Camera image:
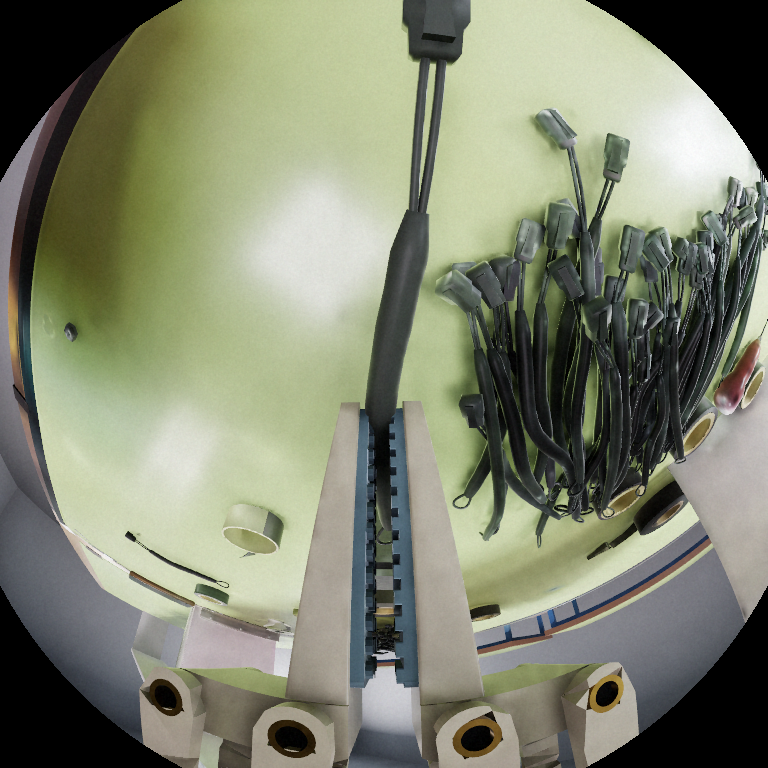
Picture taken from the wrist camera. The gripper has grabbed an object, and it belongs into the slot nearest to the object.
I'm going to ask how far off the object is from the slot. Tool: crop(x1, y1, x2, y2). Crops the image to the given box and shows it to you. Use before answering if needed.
crop(330, 500, 430, 600)
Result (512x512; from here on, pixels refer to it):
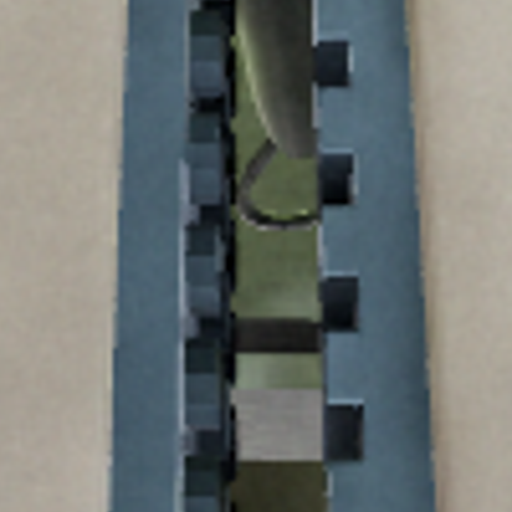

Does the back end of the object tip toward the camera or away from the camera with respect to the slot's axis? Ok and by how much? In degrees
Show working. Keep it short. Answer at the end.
Leading end at [284, 225]
30 mm back along its center line: [295, 92]
If it were straight, that would be at [301, 54]
The difference has a component of 37.6 px toward the camera
At about 11.38 px/mm, that's 37.6 / 11.38 = 3.3 mm
Its back end leans asin(3.3 / 30) = 6° that way, so its leading end points away from the camera
Final answer: toward, 6°

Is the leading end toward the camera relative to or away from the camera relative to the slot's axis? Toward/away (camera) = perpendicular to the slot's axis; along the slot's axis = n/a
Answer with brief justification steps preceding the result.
Leading end at [284, 225], slot at [273, 336]
Gap along the axis ≈ 12.8 mm
Pushed straight in, it lands at [278, 279]
Its miss has a component of 56.2 px away from the camera
Scale that way ≈ 9.28 px/mm
Offset = 56.2 / 9.28 = 6.1 mm
Final answer: away
